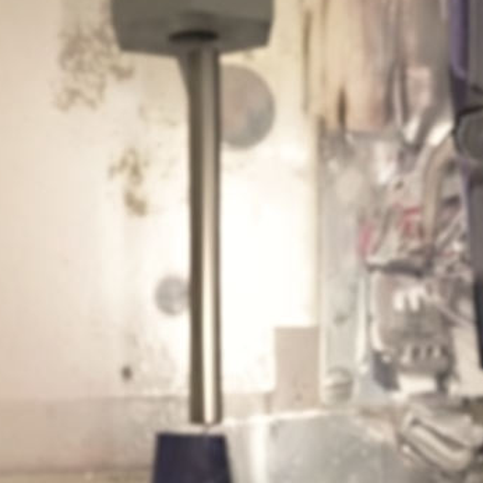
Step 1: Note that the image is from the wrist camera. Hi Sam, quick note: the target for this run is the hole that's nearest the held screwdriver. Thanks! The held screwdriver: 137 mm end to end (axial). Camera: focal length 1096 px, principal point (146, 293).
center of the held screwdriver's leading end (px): (204, 50)
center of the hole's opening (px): (193, 37)
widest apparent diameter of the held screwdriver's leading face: 34 px
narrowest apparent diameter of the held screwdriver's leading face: 11 px
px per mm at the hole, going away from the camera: 2.1
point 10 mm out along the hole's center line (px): (194, 108)
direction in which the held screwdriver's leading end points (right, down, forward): [-0.01, -0.99, 0.10]
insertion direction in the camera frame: [-0.02, -1.00, 0.05]
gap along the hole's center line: 1.4 mm
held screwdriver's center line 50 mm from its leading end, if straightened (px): (210, 409)
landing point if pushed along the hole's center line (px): (203, 40)

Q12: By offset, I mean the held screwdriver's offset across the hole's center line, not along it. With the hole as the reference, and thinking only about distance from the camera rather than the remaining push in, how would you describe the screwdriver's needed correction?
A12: Closer to the camera

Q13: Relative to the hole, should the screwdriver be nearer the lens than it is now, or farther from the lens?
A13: Nearer

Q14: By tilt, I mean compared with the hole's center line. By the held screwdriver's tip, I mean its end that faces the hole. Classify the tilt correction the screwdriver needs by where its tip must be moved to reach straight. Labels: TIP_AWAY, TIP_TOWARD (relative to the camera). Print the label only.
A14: TIP_TOWARD
